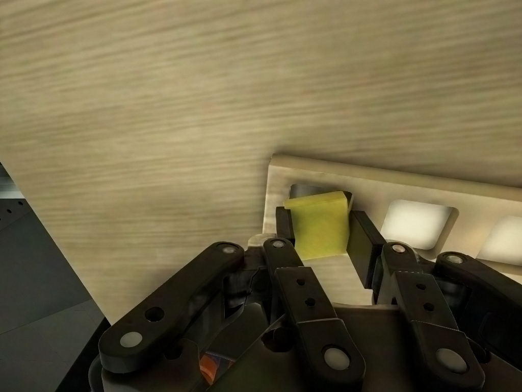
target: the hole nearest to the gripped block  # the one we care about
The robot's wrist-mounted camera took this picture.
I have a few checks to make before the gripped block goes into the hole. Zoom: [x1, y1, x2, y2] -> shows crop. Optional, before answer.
[230, 150, 370, 290]
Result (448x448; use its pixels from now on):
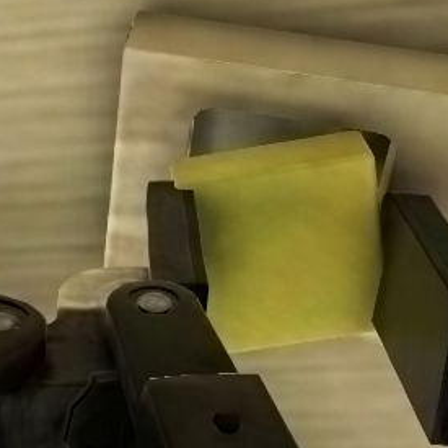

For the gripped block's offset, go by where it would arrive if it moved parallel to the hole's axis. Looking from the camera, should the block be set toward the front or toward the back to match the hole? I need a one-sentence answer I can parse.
It should be set toward the back.

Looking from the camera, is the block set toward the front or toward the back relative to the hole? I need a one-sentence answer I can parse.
It is set toward the front.

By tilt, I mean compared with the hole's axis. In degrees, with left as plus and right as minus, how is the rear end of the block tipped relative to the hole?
-11°

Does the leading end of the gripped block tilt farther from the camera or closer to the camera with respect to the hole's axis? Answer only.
Farther

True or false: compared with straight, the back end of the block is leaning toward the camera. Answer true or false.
true

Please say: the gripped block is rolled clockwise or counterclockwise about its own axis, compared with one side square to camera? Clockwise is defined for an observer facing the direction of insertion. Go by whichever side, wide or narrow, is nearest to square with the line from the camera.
Clockwise

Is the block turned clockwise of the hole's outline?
No.

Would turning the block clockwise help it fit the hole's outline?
Yes.

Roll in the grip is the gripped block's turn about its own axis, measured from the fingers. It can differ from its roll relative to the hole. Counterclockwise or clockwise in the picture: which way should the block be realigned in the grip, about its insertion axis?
clockwise
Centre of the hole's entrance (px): (278, 209)
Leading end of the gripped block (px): (275, 229)
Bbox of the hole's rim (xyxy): [170, 103, 402, 305]
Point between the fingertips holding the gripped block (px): (279, 241)
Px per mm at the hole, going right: 5.9
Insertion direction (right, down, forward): [0.19, -0.55, 0.81]
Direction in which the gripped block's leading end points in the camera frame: [0.00, -0.38, 0.92]
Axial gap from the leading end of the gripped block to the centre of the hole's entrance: 8 mm
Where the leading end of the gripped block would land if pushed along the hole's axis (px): (277, 201)
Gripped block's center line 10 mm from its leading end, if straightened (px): (271, 268)
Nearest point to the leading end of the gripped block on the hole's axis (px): (276, 237)
